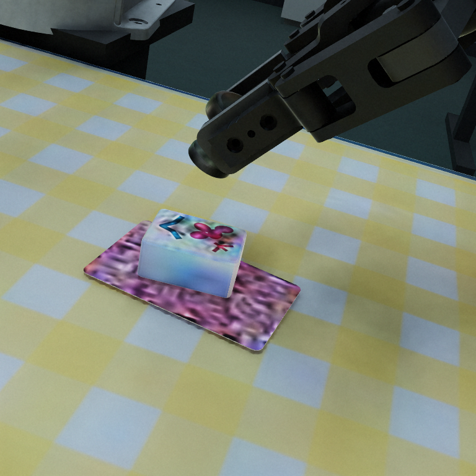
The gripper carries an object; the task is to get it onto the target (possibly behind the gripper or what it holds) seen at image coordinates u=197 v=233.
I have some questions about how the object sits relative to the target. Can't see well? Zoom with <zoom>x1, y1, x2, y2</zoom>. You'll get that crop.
<zoom>110, 120, 320, 330</zoom>
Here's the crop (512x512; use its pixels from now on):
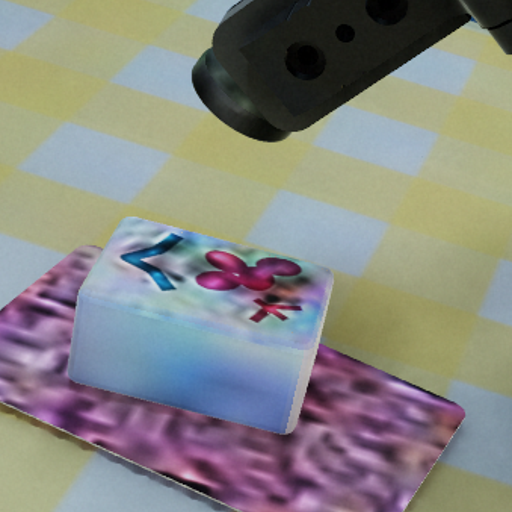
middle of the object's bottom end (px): (240, 102)
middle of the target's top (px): (212, 276)
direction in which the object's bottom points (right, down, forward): [-0.56, 0.65, 0.52]
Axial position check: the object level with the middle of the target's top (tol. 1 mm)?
no
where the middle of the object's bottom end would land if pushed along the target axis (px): (211, 251)
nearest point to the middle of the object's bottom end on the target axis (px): (242, 124)
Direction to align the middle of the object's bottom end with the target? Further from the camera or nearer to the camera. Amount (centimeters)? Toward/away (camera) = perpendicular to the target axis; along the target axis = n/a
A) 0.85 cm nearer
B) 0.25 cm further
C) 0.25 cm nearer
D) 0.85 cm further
A
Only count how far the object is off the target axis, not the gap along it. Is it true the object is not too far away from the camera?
No
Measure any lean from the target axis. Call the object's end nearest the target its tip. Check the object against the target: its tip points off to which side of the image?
Left
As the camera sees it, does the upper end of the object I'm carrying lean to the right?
Yes
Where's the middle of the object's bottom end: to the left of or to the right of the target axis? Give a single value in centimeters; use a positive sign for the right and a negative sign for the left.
-0.11
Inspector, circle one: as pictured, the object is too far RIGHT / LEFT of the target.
Left
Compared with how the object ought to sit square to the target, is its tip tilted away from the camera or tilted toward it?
Away from the camera
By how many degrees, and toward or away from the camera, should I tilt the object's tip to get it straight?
5 degrees, toward the camera.
